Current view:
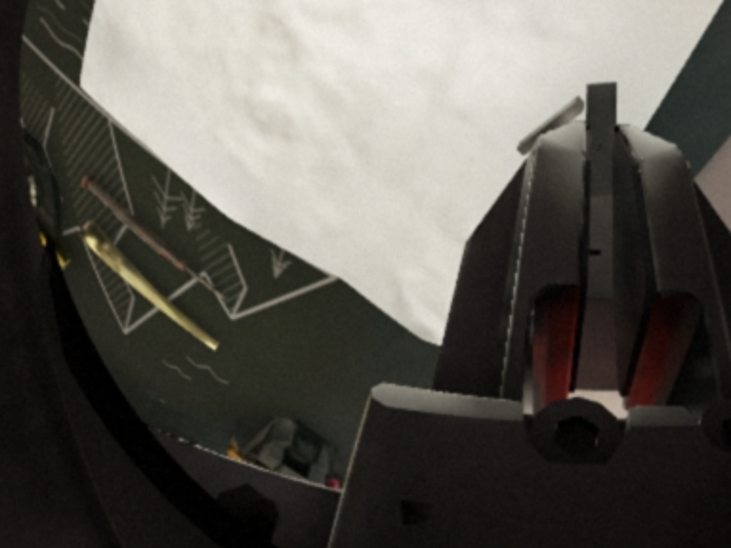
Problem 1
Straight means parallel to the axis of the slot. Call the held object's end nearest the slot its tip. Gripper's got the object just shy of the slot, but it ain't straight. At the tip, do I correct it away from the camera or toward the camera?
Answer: Away
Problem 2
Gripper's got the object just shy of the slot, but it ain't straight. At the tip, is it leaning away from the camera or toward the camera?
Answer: Toward
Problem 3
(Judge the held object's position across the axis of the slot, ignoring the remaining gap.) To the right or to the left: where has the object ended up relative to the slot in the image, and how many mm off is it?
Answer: To the right, 2.7 mm
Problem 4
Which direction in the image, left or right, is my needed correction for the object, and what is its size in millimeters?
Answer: Left, 2.7 mm
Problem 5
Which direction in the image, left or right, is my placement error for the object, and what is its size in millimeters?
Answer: Right, 2.7 mm
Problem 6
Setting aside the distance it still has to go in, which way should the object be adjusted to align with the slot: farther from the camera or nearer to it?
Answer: Farther
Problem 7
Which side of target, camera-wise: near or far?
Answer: Near.
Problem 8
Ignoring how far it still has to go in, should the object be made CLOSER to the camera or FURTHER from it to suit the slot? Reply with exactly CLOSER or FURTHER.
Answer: FURTHER
